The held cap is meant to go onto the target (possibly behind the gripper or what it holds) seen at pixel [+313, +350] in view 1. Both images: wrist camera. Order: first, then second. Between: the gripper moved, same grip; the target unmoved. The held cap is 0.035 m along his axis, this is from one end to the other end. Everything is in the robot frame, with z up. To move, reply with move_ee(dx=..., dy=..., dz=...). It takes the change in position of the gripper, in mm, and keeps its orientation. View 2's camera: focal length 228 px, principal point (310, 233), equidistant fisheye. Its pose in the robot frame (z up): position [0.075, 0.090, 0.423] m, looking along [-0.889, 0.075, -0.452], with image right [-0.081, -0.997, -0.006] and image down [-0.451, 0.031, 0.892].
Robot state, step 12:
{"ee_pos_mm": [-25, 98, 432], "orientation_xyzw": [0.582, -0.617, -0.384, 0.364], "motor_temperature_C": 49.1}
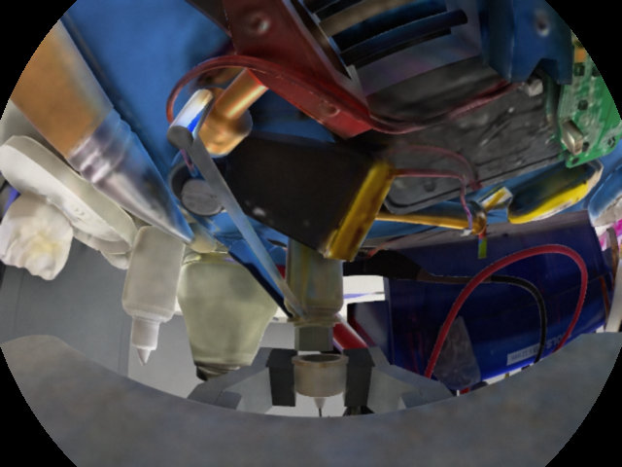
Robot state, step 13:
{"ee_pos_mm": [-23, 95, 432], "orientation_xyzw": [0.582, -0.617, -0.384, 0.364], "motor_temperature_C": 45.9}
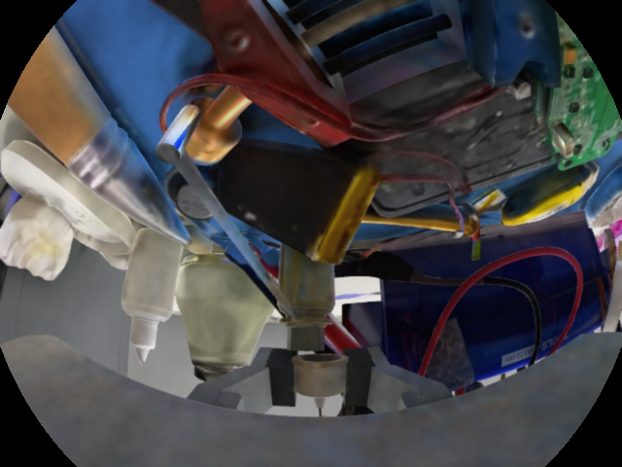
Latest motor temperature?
45.9 C
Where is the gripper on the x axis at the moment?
-23
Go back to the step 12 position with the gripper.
move_ee(dx=-2, dy=3, dz=0)
